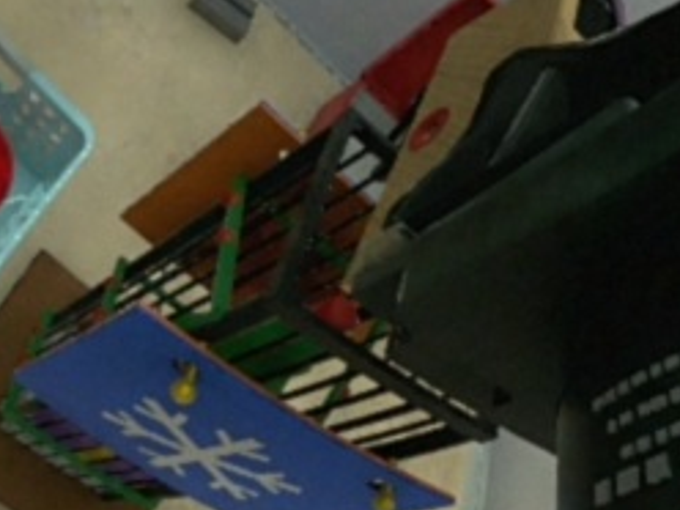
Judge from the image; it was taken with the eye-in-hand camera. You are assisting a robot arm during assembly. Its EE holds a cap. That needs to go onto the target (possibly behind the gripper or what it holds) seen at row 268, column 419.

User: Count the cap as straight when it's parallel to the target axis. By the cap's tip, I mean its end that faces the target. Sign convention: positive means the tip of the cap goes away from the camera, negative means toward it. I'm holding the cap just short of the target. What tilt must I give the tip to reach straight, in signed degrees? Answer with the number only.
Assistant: -10
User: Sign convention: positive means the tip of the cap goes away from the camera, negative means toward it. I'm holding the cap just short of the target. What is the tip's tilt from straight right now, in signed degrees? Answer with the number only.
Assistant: 10
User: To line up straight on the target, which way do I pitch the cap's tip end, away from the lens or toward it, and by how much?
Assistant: Toward the lens, 10°
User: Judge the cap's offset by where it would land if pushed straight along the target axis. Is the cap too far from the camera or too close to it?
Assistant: Too far from the camera, by 6 mm.
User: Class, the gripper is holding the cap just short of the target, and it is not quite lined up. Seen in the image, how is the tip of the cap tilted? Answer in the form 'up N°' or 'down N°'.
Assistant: up 7°
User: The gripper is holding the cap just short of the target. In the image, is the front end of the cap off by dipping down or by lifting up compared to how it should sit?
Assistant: up
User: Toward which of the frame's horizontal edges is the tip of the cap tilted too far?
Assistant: Toward the top edge
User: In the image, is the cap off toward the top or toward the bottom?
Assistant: Bottom
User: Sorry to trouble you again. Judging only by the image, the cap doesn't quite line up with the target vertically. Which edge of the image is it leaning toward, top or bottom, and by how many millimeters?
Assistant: Bottom, 7 mm
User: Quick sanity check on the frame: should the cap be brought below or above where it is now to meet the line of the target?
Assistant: Above
